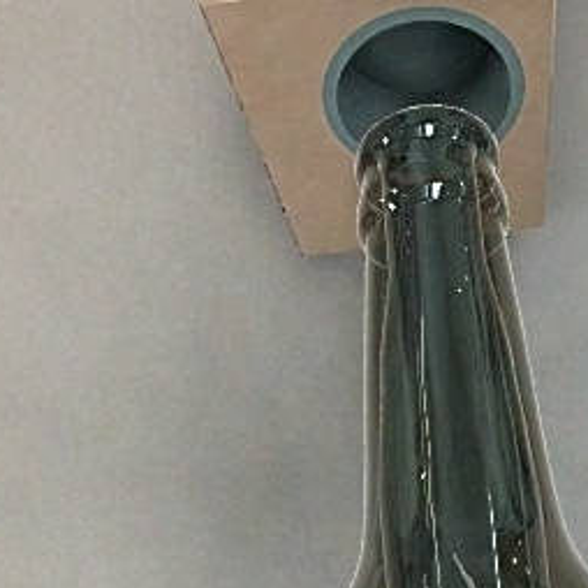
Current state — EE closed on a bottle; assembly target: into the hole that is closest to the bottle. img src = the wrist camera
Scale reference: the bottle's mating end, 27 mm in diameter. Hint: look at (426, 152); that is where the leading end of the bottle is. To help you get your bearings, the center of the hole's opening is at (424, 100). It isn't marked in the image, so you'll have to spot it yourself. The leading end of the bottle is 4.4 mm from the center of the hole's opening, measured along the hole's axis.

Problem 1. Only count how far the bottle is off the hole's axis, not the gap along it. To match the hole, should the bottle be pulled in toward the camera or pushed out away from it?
Pulled in

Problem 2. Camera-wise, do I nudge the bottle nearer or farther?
nearer

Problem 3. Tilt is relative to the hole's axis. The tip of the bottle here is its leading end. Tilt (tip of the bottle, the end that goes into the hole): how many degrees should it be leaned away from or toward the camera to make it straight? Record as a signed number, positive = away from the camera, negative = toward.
5°

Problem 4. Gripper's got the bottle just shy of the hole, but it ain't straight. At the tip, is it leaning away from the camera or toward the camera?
Toward

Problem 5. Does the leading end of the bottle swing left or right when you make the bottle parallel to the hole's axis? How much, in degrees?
1° right

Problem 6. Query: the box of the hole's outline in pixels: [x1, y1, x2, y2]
[336, 20, 511, 164]

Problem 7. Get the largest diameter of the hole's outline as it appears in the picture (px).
176

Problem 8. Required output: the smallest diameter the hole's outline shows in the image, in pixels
144

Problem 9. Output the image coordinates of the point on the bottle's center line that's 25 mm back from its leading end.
(439, 288)

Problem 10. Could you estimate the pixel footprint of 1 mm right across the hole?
5.8

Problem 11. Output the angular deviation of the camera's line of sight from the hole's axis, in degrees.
47

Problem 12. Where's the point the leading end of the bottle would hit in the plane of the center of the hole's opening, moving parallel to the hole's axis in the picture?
(424, 130)
